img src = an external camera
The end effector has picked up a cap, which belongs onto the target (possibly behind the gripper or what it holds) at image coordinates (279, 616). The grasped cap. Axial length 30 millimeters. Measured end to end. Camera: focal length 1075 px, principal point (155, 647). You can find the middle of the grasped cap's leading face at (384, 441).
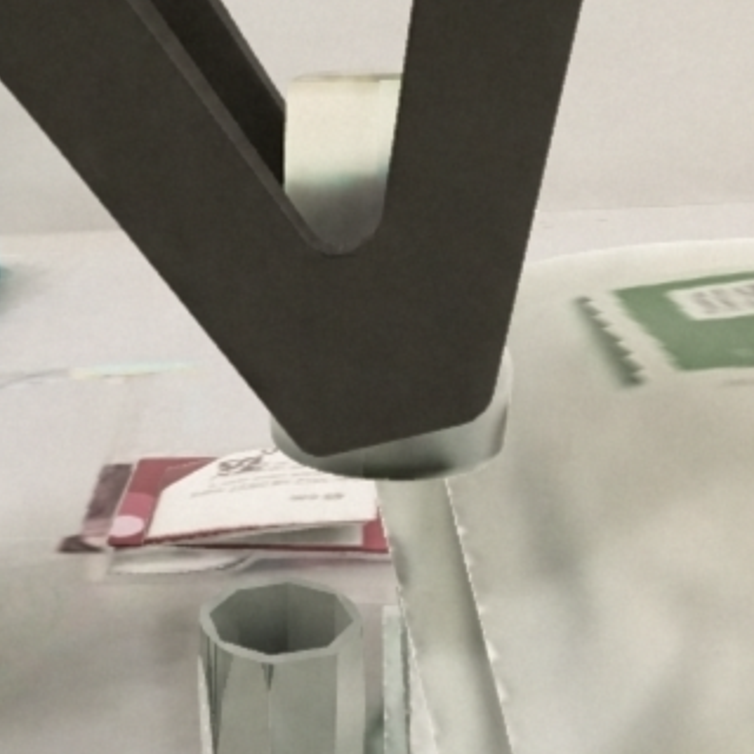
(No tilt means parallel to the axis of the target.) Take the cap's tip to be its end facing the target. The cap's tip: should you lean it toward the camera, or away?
away

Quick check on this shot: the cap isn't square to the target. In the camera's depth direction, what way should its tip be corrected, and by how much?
Away from the camera, 2°

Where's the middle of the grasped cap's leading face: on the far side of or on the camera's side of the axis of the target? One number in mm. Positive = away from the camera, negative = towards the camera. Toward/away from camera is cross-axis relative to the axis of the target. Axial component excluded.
-0.6

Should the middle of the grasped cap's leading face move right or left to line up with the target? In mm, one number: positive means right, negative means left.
-9.6

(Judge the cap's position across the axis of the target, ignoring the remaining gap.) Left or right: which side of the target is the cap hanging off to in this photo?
right
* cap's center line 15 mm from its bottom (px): (391, 268)
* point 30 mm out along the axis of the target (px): (275, 315)
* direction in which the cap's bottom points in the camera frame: [0.06, 0.87, 0.49]
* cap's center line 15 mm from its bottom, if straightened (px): (391, 269)
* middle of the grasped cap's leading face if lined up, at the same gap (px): (277, 441)
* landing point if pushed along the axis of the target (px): (376, 620)
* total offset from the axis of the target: 9.6 mm
